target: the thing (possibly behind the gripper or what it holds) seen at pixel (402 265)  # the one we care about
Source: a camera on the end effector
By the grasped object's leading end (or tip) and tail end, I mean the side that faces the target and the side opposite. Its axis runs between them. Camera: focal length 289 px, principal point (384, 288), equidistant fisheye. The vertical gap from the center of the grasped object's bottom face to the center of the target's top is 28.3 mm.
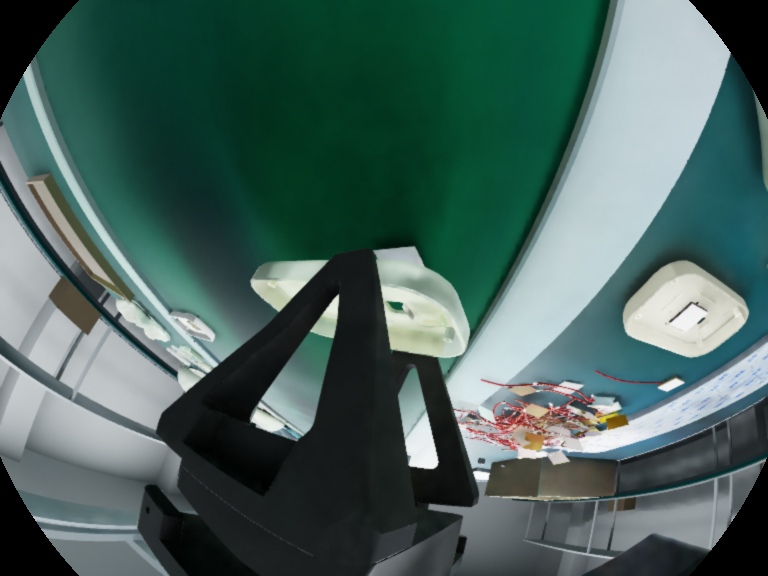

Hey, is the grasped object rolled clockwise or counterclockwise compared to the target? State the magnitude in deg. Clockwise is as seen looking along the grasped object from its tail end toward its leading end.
clockwise, 2°
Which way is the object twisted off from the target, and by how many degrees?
Clockwise, 2°
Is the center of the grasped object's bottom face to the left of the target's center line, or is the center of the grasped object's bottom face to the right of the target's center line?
left
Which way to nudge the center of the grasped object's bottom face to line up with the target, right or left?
right
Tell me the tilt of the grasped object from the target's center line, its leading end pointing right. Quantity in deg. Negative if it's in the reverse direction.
0
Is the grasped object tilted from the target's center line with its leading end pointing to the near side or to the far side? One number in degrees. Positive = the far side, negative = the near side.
-9
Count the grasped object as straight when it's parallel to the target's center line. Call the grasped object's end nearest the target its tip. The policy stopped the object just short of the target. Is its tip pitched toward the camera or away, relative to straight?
Its tip is pitched toward the camera.
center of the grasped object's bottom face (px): (354, 296)
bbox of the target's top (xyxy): [372, 245, 430, 282]
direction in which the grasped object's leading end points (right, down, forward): [0.33, -0.83, 0.46]
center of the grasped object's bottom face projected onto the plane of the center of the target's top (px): (374, 252)
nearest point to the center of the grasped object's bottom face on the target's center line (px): (386, 311)
